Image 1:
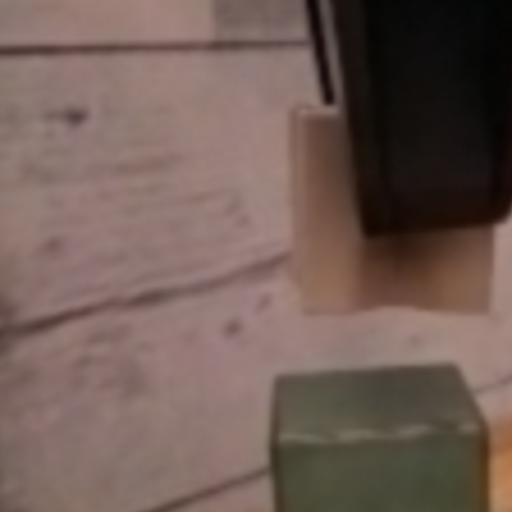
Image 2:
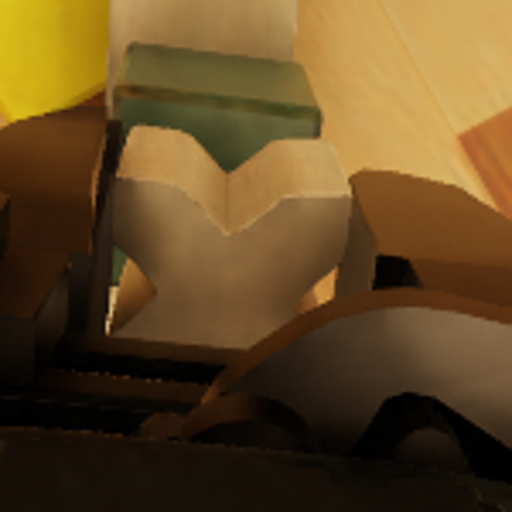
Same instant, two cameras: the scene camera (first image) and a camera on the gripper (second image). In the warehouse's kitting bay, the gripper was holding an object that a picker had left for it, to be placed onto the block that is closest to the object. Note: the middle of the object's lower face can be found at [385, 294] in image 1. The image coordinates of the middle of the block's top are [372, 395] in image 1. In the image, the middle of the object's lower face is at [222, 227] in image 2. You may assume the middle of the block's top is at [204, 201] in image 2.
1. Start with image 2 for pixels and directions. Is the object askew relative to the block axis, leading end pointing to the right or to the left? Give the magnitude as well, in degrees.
0 deg
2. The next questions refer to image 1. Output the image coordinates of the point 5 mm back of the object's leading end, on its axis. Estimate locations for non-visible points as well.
[386, 258]
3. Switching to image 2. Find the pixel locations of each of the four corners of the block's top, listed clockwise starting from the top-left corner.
[112, 83], [326, 111], [292, 314], [89, 287]
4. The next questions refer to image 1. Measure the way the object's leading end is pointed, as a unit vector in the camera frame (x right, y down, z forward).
[-0.03, 0.94, 0.34]
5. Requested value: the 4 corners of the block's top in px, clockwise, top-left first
[270, 372], [458, 359], [491, 421], [266, 439]
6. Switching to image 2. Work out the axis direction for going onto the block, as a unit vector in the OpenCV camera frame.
[0.05, -0.27, 0.96]
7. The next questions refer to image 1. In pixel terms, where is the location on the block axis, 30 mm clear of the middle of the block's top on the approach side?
[360, 185]
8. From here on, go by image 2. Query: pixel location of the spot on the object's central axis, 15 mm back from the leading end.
[222, 269]
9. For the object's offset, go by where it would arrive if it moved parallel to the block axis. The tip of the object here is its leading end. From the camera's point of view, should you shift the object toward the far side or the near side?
The far side
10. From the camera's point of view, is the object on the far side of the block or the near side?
The near side
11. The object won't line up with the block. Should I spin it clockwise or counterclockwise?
Spin it 2° clockwise.
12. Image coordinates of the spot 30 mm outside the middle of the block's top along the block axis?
[203, 294]
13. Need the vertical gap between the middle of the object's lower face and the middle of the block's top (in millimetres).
15.3
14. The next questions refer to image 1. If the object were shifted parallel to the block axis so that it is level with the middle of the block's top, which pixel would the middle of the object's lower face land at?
[390, 398]
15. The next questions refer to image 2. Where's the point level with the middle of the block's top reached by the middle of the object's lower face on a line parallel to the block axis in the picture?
[221, 186]
